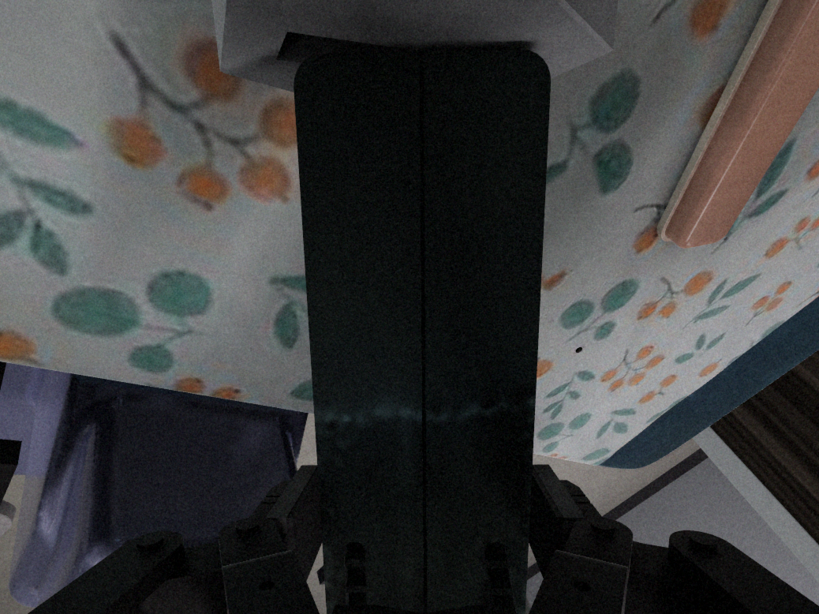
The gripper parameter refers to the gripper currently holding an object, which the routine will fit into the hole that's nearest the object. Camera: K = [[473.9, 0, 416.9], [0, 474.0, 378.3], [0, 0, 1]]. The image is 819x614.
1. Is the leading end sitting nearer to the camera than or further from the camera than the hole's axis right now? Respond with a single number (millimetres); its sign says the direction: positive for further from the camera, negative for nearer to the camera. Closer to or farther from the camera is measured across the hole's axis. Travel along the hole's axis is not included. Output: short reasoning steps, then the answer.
Leading end at (421, 65), hole at (407, 63)
Gap along the axis ≈ 2.6 mm
Pushed straight in, it lands at (421, 53)
Its miss has a component of 9.7 px nearer to the camera
Scale that way ≈ 1.36 px/mm
Offset = 9.7 / 1.36 = 7.1 mm
So: -7.1
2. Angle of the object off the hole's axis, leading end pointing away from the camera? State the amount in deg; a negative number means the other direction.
4
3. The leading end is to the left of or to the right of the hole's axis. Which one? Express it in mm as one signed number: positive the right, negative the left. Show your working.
Leading end at (421, 65), hole at (407, 63)
Gap along the axis ≈ 2.6 mm
Pushed straight in, it lands at (421, 53)
Its miss has a component of 14.4 px to the right
Scale that way ≈ 3.87 px/mm
Offset = 14.4 / 3.87 = 3.7 mm
So: 3.7
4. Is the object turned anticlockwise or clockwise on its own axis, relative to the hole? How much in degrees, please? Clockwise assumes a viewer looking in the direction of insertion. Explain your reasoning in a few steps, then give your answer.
Across its leading end, its midline runs from (311, 67) to (533, 63)
Matched to the hole, that would run from (309, 46) to (515, 81)
So it's rolled about 25° anticlockwise
So: anticlockwise, 25°
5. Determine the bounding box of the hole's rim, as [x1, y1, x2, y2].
[275, 31, 530, 86]
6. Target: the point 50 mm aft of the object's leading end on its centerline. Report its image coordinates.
(423, 268)
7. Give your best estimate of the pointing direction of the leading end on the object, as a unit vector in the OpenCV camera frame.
[-0.01, -0.97, -0.23]
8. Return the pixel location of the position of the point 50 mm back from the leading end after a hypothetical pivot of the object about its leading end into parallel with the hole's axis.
(423, 268)
